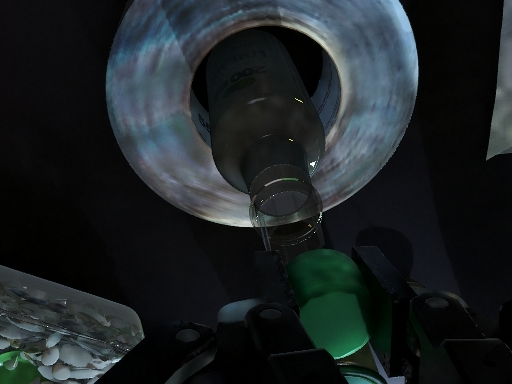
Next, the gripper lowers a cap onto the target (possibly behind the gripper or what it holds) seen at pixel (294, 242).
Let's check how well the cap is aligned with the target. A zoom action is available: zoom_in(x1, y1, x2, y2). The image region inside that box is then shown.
zoom_in(240, 180, 420, 360)
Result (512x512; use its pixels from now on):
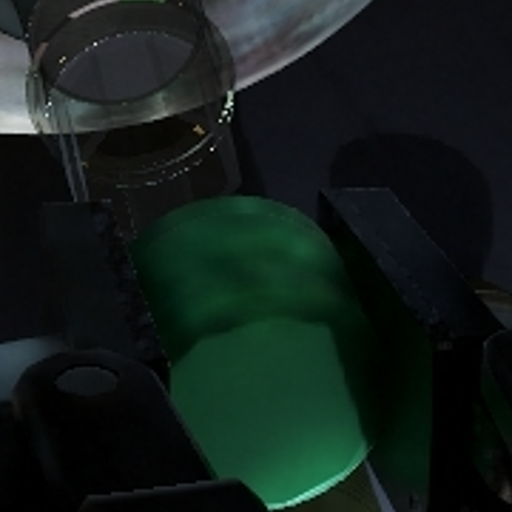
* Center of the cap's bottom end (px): (222, 297)
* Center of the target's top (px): (154, 177)
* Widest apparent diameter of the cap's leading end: 245 px
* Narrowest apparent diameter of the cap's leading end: 196 px
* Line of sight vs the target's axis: 38.5°
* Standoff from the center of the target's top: 20.3 mm
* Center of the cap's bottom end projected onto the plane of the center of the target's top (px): (187, 178)

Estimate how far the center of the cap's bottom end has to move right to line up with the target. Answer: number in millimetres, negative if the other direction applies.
-3.6

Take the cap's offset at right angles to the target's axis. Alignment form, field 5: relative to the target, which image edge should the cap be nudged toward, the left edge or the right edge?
Left edge

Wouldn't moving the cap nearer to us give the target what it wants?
Yes

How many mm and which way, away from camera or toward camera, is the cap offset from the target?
1.5 mm away from the camera.

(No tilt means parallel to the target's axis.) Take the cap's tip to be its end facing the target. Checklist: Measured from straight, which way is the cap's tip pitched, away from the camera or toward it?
The tip is pitched 5.3° away from the camera.
